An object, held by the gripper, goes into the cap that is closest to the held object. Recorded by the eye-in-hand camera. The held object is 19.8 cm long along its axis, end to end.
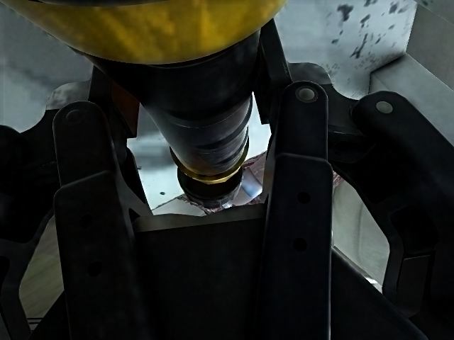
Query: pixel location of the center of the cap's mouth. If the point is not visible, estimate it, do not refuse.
(210, 169)
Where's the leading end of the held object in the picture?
(211, 153)
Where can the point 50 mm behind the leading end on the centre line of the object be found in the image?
(205, 126)
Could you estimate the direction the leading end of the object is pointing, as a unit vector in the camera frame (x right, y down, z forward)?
[0.01, 0.22, 0.97]
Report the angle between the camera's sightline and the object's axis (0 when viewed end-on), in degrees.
17.3°
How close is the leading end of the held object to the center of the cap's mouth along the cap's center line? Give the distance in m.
0.0179 m
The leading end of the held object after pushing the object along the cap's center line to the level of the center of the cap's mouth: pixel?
(213, 166)
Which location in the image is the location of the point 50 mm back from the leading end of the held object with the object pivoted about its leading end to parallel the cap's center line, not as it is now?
(207, 103)
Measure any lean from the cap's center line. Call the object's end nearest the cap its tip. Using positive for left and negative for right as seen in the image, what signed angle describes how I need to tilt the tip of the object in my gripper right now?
2.8°
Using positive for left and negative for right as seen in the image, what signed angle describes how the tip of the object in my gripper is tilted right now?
-2.8°
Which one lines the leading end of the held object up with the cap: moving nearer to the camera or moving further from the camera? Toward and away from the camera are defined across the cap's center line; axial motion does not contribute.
nearer
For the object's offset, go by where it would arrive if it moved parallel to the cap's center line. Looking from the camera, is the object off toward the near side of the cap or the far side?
Far side
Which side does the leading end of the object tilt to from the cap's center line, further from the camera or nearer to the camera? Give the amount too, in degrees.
further, 17.1°
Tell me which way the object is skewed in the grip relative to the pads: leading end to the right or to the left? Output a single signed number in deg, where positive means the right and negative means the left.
+2.2
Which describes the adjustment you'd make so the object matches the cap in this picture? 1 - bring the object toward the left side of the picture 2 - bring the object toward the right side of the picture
1
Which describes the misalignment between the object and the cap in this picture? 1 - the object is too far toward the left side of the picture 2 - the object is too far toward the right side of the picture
2
